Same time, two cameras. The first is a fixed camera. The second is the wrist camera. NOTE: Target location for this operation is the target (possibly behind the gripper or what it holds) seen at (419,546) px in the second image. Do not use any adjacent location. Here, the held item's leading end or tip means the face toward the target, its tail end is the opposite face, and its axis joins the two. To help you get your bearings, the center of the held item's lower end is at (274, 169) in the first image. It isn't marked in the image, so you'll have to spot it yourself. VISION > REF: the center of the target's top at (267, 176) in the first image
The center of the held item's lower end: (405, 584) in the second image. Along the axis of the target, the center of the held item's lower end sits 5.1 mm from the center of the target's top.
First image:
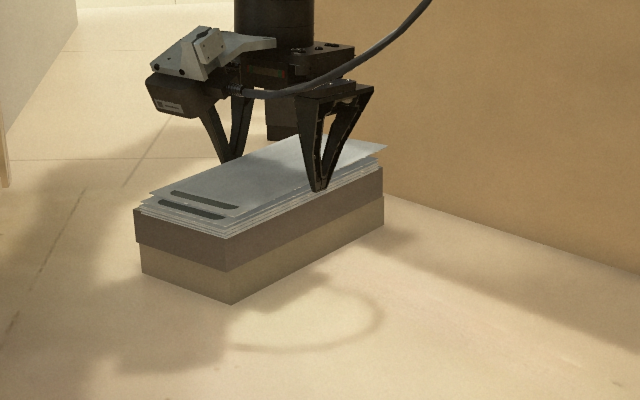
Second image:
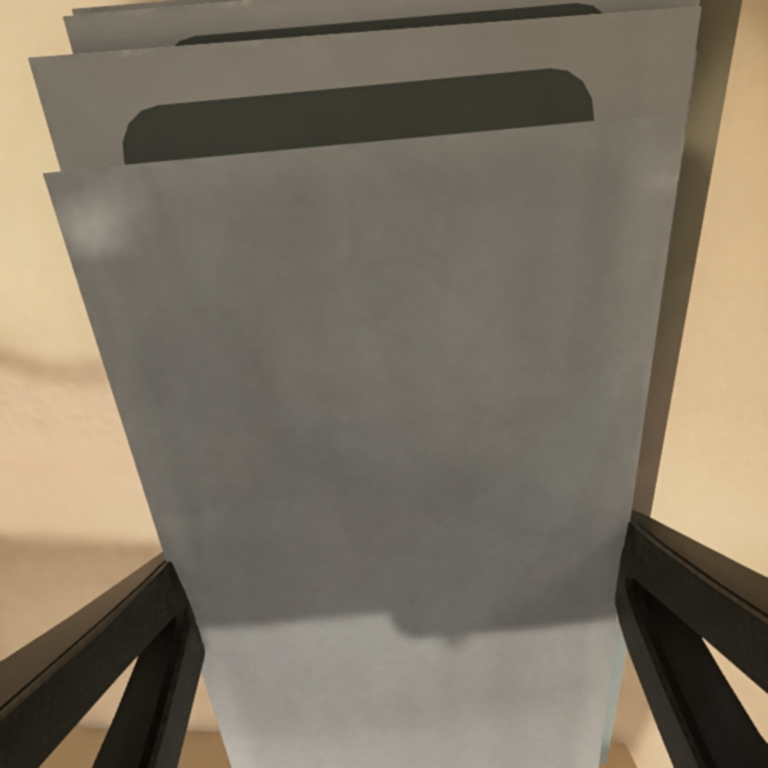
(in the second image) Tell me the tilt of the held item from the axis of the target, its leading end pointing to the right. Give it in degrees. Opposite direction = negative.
0
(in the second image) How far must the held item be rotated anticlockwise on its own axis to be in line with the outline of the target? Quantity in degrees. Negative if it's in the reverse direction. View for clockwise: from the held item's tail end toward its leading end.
0
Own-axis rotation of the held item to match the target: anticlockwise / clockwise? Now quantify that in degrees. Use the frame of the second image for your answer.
0 deg
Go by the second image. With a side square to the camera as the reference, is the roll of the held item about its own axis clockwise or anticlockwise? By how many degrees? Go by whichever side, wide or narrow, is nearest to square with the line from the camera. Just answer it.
clockwise, 1 deg
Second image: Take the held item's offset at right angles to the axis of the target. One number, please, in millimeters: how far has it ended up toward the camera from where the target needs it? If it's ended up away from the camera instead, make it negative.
-4 mm
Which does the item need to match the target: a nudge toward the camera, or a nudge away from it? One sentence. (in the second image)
It needs a nudge toward the camera.
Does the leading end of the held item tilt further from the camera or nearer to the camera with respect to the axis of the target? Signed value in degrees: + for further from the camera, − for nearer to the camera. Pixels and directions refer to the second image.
+1
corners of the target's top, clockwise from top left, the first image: (142, 198), (297, 140), (379, 157), (229, 223)
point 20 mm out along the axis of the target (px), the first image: (266, 151)
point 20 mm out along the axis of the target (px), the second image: (431, 633)
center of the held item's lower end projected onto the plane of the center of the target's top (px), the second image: (403, 564)
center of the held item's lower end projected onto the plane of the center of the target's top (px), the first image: (275, 175)
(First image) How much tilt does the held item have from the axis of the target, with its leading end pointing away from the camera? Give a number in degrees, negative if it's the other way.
+1
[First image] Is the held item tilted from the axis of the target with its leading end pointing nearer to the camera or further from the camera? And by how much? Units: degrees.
further, 1 deg
